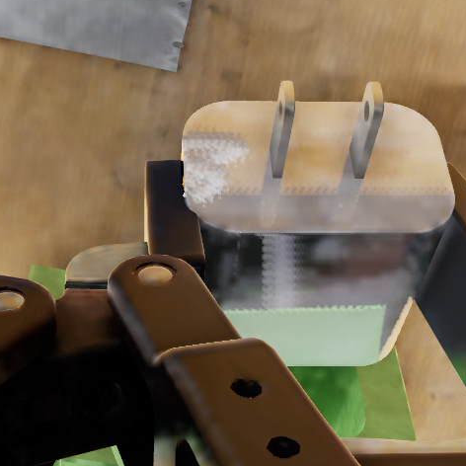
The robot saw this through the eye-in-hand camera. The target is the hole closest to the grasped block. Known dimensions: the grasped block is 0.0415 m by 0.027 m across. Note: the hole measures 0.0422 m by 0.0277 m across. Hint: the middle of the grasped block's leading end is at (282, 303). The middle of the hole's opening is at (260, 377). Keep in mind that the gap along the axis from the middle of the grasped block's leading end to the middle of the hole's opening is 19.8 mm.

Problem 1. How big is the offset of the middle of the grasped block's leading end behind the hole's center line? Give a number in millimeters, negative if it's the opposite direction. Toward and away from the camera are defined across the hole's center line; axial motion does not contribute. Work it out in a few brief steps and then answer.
Leading end at (282, 303), hole at (260, 377)
Gap along the axis ≈ 19.8 mm
Pushed straight in, it lands at (258, 375)
Its miss has a component of 1.2 px away from the viewer
Scale that way ≈ 3.43 px/mm
Offset = 1.2 / 3.43 = 0.3 mm
Answer: 0.3
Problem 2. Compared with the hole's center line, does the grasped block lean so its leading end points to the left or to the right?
right
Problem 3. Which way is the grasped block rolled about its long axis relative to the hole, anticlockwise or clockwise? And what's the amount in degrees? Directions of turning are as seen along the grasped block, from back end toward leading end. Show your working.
Across its leading end, its midline runs from (174, 302) to (390, 303)
Matched to the hole, that would run from (174, 294) to (391, 311)
So it's rolled about 5° anticlockwise
Answer: anticlockwise, 5 deg
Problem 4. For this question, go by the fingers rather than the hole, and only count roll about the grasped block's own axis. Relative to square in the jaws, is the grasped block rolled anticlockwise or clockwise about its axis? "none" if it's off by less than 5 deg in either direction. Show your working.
Across its leading end, its midline runs from (174, 302) to (390, 303)
Square in the fingers, that would run from (174, 305) to (390, 300)
So it's rolled about 2° clockwise
Answer: none
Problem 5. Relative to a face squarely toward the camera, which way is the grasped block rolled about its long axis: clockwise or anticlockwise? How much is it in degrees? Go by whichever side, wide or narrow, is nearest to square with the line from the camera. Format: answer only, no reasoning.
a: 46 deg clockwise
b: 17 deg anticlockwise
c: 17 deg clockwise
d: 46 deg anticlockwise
b
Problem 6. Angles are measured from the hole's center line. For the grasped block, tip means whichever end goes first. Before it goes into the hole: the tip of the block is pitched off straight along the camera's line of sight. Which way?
Away from the lens
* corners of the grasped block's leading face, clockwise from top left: (172, 244), (379, 245), (402, 366), (175, 366)
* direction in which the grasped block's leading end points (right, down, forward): [-0.03, 0.63, 0.78]
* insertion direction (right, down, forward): [-0.18, 0.82, 0.55]
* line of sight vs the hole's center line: 47 deg
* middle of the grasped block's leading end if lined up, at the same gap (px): (284, 304)
